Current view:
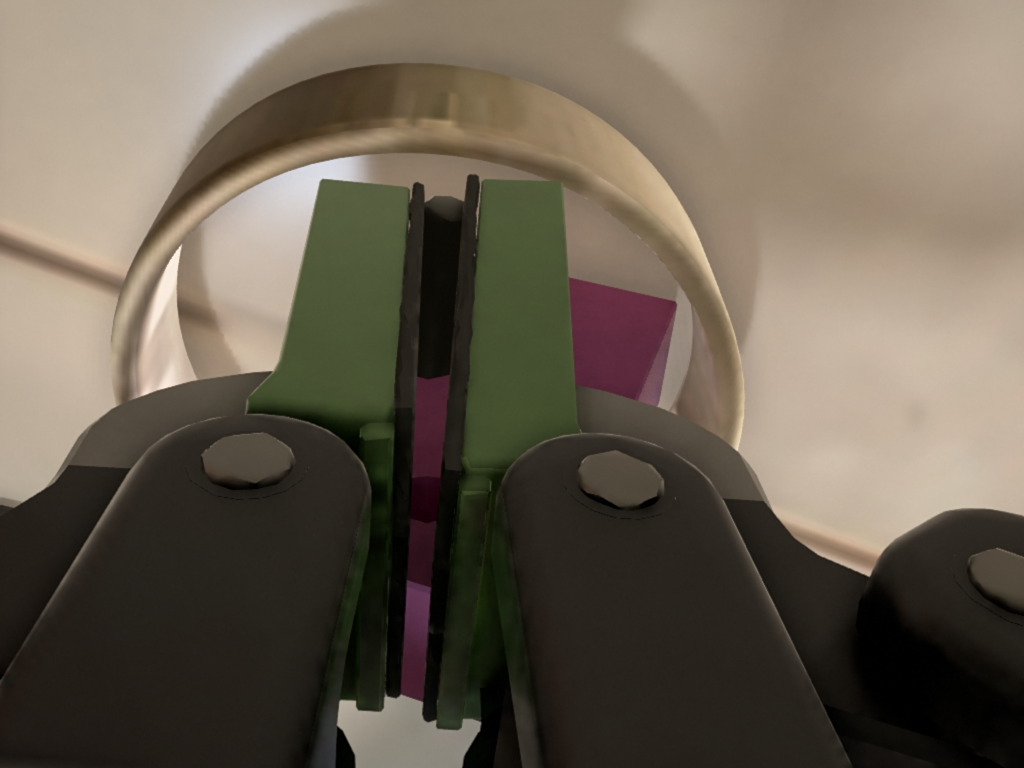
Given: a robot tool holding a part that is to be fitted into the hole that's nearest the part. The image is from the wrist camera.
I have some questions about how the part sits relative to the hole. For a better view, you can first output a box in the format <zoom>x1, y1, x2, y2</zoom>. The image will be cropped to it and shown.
<zoom>270, 100, 840, 670</zoom>
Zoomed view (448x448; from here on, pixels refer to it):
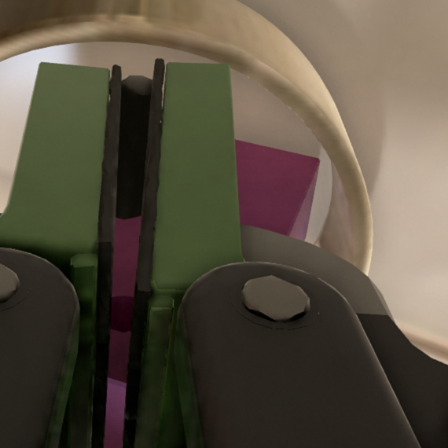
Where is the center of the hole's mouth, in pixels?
[123, 311]
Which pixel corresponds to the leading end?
[123, 207]
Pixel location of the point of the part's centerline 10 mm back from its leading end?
[133, 135]
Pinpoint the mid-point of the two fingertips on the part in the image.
[127, 168]
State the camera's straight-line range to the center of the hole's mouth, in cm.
10.0 cm
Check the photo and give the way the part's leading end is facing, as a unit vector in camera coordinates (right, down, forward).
[-0.17, 0.80, 0.58]
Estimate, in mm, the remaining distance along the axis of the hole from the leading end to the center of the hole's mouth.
13.6 mm
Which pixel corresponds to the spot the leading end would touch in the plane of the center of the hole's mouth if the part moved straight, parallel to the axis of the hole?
[122, 291]
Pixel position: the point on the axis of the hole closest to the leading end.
[124, 226]
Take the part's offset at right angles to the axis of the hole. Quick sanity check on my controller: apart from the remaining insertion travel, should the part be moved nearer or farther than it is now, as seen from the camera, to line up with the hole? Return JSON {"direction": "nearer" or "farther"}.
{"direction": "nearer"}
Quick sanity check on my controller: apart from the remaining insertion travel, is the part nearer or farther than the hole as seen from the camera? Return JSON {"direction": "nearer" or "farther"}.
{"direction": "farther"}
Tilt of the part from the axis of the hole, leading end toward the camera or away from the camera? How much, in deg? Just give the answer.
0°
